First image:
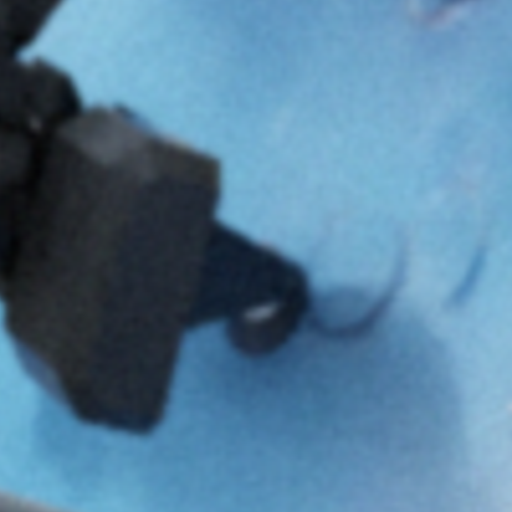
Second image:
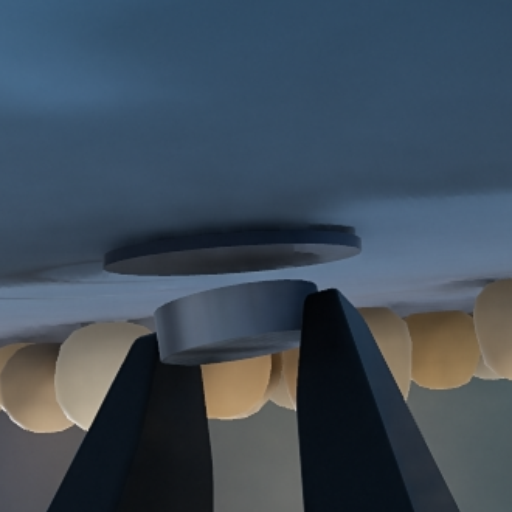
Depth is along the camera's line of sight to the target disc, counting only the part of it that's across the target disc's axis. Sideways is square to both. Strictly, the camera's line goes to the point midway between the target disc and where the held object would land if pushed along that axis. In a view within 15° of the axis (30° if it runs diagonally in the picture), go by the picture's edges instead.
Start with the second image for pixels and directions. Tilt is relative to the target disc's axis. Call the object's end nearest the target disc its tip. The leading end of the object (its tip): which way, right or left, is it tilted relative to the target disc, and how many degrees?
Left, 6°
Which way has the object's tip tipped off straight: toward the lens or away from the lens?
Away from the lens, by 7°.
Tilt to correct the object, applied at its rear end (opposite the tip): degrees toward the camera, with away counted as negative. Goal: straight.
-7°
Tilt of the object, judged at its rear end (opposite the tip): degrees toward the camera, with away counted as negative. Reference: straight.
7°
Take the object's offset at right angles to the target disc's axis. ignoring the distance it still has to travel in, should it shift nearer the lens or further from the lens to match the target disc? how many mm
nearer the lens, 4.7 mm
